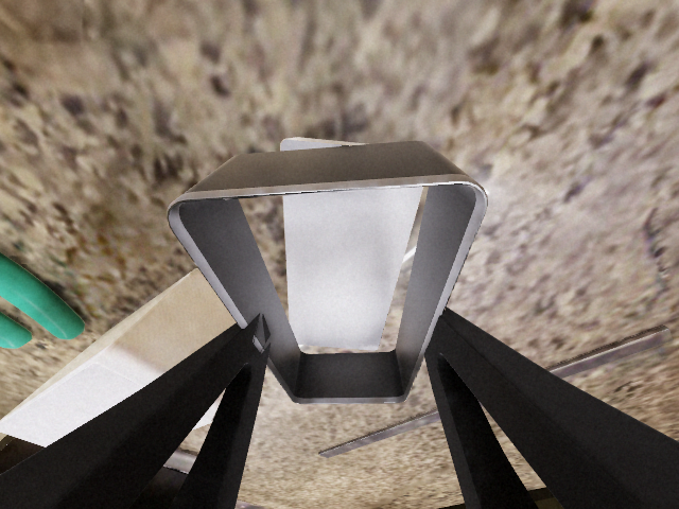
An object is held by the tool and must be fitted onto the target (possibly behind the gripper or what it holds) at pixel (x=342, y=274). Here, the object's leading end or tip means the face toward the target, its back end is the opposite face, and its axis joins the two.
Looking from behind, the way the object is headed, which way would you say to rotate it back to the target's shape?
Clockwise.
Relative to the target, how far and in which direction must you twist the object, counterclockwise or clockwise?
Twist it 9.1° clockwise.
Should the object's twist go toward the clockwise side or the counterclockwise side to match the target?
clockwise
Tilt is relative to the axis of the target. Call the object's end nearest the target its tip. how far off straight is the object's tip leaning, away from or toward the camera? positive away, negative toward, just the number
-10.2°
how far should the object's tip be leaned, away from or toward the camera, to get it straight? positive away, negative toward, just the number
+10.2°
